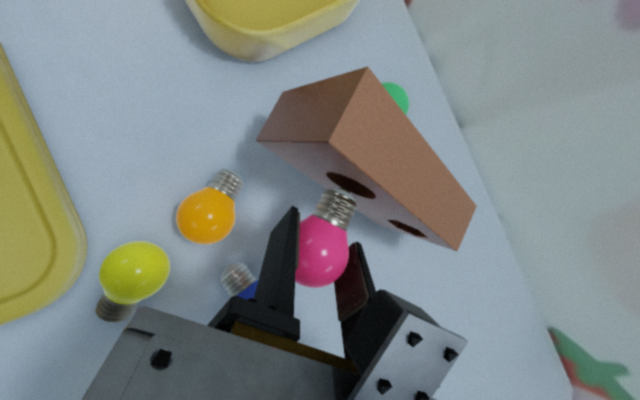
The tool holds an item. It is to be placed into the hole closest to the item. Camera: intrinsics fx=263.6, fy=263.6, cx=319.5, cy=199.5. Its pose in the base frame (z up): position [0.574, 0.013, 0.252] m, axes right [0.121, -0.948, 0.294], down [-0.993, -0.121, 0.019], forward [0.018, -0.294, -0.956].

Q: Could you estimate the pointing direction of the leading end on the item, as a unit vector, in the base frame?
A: [0.94, -0.34, 0.01]
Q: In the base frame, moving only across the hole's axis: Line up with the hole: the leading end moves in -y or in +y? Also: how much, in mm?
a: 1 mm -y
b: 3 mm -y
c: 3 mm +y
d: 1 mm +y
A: b
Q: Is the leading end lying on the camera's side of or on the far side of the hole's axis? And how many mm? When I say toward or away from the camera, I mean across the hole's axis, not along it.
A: Can't tell exactly from this view: somewhere between 9 mm to the camera's side and 4 mm to the far side. I'd look again from closer, or from another side.
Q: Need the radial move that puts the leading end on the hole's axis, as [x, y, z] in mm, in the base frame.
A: [-1.1, -2.9, -2.2]
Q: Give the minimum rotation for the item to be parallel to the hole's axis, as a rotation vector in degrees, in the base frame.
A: [0, 1, -1]
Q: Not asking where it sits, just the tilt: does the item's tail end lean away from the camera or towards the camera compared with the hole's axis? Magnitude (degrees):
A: away, 1°
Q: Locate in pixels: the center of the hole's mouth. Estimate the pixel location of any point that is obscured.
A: (350, 185)
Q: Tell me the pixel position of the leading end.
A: (345, 189)
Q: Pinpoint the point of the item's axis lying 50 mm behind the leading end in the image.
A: (311, 258)
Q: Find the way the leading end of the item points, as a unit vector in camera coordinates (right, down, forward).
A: [0.44, -0.89, 0.11]
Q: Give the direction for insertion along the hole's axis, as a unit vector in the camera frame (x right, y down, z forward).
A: [0.45, -0.88, 0.12]
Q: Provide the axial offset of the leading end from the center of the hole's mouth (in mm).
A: 4 mm
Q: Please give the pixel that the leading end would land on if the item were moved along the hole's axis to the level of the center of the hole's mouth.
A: (348, 183)
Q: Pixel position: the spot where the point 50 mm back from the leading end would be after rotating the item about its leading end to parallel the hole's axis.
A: (310, 258)
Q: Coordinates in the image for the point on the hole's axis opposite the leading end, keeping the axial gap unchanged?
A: (347, 191)
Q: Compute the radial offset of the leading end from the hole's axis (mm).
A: 4 mm
